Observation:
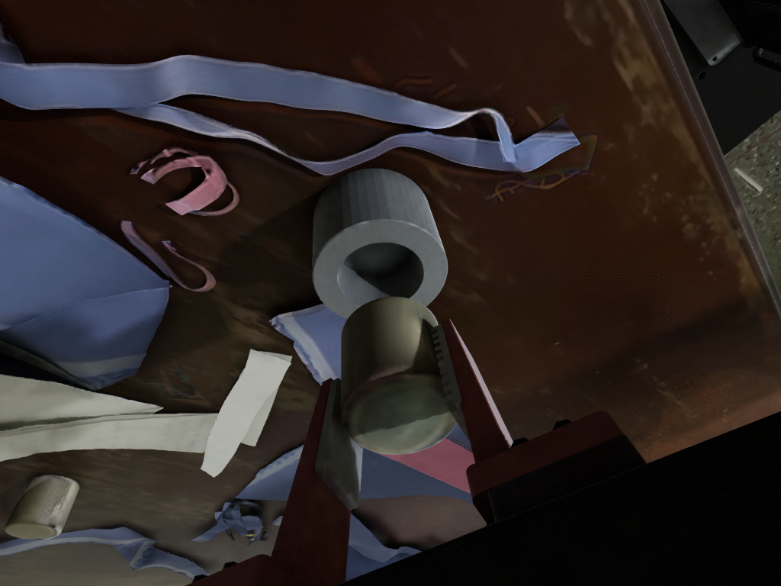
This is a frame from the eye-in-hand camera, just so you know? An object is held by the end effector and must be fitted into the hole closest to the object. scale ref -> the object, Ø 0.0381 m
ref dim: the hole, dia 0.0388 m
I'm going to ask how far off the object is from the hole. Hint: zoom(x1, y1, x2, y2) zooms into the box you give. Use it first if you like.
zoom(230, 210, 550, 530)
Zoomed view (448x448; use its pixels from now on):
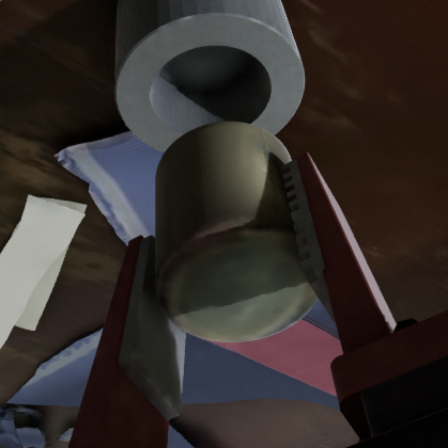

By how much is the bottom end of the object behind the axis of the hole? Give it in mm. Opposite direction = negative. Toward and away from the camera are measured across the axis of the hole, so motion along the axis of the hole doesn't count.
1

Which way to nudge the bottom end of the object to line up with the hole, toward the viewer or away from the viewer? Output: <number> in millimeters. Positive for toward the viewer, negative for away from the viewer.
1

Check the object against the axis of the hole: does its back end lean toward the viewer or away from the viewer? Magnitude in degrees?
Toward, 11 deg

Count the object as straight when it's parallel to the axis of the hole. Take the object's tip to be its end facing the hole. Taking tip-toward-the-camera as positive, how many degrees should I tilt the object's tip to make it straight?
11 degrees
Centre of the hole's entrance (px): (211, 94)
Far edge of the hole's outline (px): (217, 137)
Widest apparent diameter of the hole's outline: 122 px
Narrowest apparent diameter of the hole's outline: 91 px
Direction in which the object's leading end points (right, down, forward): [-0.10, -0.53, 0.84]
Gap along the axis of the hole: 34 mm
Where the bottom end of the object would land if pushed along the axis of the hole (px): (212, 95)
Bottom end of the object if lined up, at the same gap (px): (223, 174)
